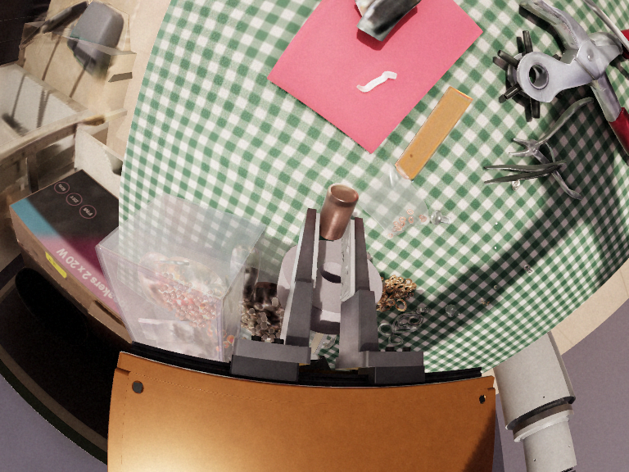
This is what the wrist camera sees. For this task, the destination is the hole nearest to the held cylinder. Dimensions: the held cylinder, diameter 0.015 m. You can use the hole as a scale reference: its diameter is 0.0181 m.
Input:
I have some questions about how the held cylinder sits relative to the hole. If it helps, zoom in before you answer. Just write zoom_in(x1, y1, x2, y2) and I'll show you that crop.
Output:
zoom_in(250, 160, 390, 300)
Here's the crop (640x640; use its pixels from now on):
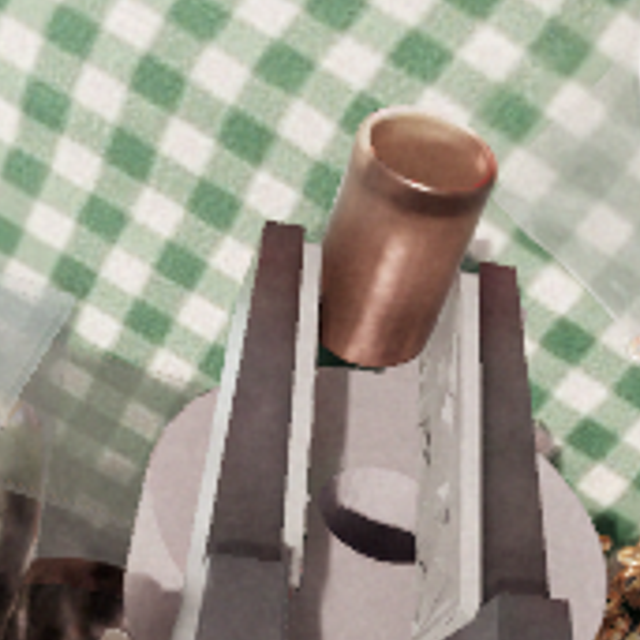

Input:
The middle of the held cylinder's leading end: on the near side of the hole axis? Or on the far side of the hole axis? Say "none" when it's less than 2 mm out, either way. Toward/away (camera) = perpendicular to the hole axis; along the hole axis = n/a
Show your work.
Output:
Leading end at (363, 324), hole at (385, 514)
Gap along the axis ≈ 29.8 mm
Pushed straight in, it lands at (302, 510)
Its miss has a component of 25.3 px to the near side
Scale that way ≈ 5.04 px/mm
Offset = 25.3 / 5.04 = 5.0 mm
Answer: near side

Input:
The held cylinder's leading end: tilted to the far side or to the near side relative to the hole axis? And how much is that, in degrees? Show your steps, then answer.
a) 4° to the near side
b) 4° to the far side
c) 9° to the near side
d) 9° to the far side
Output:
Leading end at (363, 324)
20 mm back along its center line: (414, 190)
If it were straight, that would be at (413, 173)
The difference has a component of 13.1 px to the near side
At about 4.11 px/mm, that's 13.1 / 4.11 = 3.2 mm
Its tail end leans asin(3.2 / 20) = 9° that way, so its leading end points to the far side
Answer: d

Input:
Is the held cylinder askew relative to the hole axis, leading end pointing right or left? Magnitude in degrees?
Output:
left, 2°
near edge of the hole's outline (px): (371, 558)
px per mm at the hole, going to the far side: 4.9
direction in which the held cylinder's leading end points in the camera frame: [-0.22, 0.69, 0.69]
